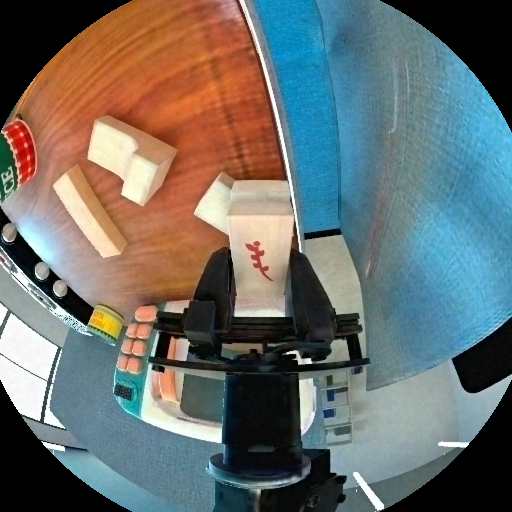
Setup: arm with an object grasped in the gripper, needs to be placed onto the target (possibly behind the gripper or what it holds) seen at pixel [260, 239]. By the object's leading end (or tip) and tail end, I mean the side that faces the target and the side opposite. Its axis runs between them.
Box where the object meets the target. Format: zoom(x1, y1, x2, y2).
zoom(160, 150, 320, 310)
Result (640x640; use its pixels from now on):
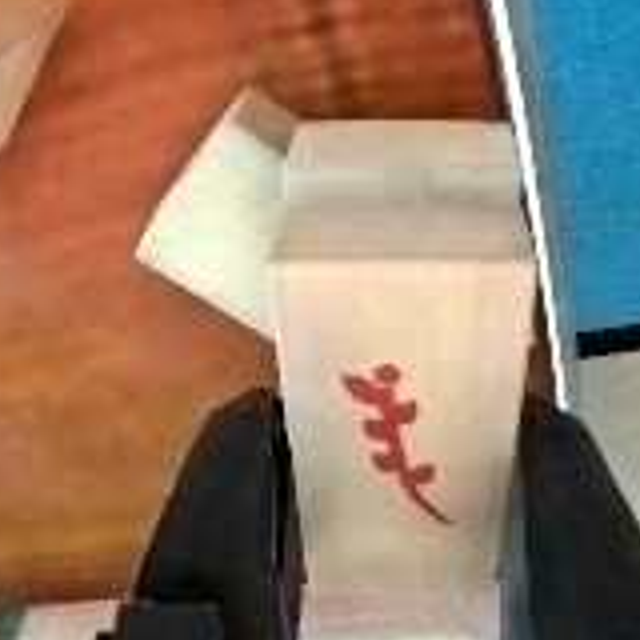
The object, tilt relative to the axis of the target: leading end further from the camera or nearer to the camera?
further
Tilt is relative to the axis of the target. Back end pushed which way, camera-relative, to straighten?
Away from the camera.
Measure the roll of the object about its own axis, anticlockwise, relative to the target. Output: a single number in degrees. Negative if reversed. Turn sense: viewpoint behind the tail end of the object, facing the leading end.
0
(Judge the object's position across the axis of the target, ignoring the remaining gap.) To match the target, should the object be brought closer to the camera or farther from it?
Closer
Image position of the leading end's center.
(402,392)
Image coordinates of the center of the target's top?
(403,357)
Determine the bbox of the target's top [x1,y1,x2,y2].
[279, 168, 526, 493]
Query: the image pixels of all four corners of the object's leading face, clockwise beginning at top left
(282,203), (522,204), (487,528), (316,528)
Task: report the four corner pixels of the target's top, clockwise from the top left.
(279,168), (526,170), (490,493), (317,490)
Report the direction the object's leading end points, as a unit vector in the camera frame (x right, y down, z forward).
[0.02, -0.67, 0.74]
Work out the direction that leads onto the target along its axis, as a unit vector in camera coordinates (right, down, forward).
[0.04, -0.72, 0.69]
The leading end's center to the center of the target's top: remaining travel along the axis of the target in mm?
3.2 mm
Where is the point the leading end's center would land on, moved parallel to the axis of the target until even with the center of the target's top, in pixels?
(403,377)
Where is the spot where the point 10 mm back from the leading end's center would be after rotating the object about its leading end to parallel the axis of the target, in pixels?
(400,444)
